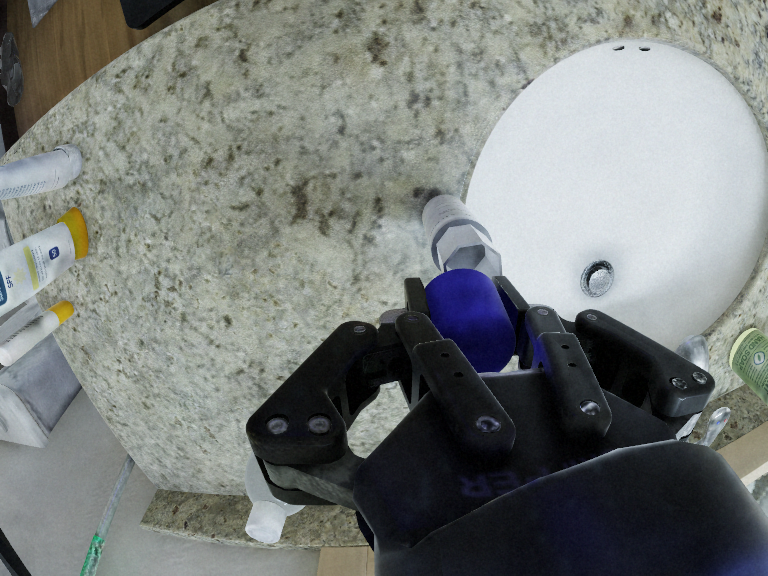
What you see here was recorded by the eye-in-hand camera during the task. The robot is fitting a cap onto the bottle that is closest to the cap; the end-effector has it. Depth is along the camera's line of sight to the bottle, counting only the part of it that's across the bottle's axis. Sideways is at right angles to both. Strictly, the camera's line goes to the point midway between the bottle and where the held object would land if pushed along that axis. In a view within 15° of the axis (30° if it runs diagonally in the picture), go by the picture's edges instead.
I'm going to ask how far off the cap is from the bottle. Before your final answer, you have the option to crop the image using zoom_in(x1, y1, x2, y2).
zoom_in(370, 210, 550, 390)
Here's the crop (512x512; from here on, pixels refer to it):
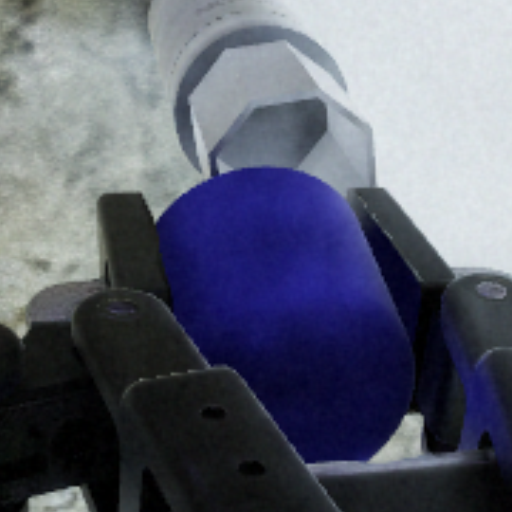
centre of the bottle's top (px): (294, 174)
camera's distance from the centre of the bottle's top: 17.6 cm
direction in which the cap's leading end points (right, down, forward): [-0.01, -0.55, 0.84]
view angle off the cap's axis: 37 degrees
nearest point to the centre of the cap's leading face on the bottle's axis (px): (312, 208)
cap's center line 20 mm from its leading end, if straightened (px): (274, 327)
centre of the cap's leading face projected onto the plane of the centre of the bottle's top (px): (239, 227)
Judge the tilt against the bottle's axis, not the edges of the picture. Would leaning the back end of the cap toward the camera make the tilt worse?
No
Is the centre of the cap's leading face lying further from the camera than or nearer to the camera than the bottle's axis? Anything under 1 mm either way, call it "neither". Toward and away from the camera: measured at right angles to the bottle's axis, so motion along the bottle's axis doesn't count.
further
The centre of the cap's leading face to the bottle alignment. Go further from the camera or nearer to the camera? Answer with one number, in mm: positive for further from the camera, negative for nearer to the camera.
-4.8
